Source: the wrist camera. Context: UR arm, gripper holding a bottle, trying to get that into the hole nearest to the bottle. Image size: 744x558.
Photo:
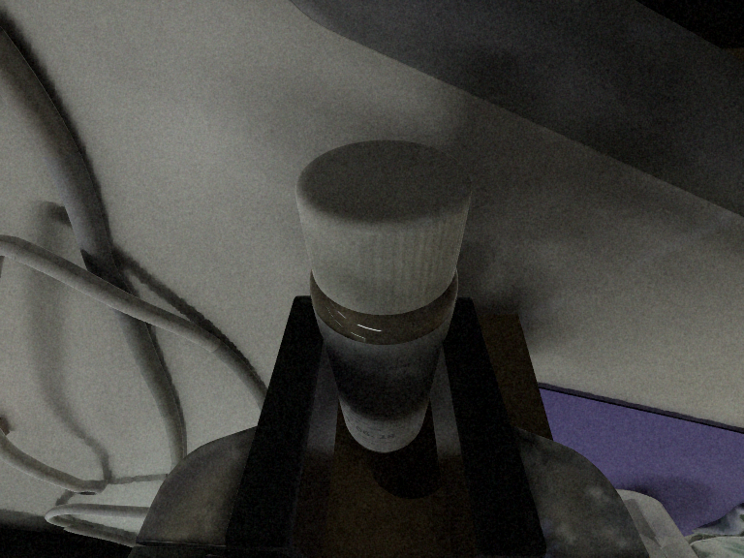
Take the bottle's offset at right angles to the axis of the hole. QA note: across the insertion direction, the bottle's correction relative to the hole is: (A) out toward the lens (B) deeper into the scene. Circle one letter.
A
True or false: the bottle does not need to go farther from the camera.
True
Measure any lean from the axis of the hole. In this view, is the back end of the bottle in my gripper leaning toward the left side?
No
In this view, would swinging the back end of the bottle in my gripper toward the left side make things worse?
No
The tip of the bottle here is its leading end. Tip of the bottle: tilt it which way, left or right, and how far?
8.1° to the right
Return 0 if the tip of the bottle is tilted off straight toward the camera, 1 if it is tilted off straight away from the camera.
1
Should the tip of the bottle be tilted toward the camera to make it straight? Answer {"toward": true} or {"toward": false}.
{"toward": true}
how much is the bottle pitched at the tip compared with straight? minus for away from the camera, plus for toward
-16.0°
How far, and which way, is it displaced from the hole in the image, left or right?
4 mm left
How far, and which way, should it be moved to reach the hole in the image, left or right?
4 mm right
